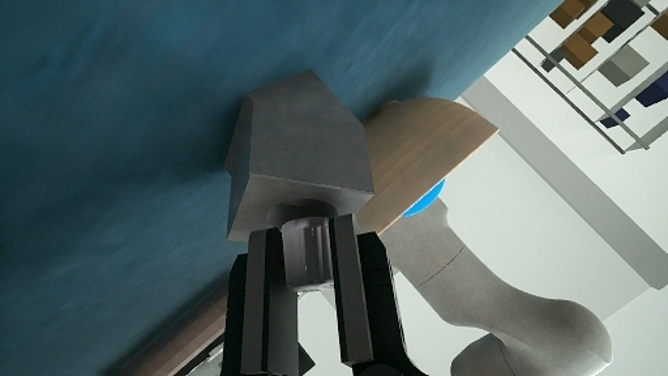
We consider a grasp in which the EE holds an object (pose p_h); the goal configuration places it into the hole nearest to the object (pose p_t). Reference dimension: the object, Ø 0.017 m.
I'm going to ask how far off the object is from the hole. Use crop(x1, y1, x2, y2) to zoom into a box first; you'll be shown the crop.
crop(250, 140, 410, 300)
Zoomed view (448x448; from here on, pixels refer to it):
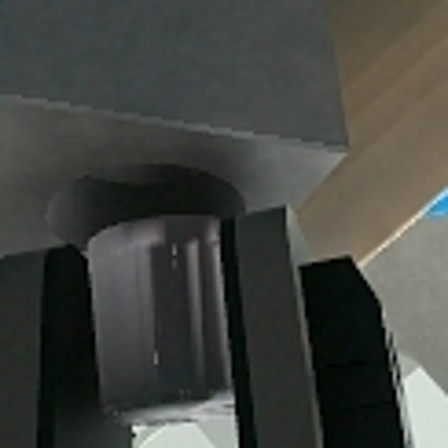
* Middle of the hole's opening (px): (146, 215)
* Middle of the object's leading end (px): (167, 242)
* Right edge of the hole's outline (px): (245, 211)
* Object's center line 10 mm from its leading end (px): (175, 334)
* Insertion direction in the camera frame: [-0.07, -0.83, 0.55]
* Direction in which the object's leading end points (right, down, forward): [-0.10, -0.91, 0.40]
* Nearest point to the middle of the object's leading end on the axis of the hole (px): (148, 257)
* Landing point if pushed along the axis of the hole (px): (165, 200)
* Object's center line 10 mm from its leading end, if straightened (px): (171, 329)
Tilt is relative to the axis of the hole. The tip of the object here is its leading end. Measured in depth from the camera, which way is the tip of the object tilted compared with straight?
Toward the camera
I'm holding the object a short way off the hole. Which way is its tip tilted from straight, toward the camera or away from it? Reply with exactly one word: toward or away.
toward
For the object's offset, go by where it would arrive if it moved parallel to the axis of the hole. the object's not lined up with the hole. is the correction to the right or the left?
to the left
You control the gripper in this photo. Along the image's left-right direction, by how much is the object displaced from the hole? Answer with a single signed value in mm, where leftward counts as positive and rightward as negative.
-2.2 mm
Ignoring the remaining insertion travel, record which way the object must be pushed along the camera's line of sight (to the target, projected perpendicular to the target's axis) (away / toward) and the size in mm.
Away, 3.3 mm
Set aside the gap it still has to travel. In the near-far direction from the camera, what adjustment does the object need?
Move it farther from the camera.
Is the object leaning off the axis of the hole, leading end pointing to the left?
Yes
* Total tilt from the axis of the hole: 10 deg
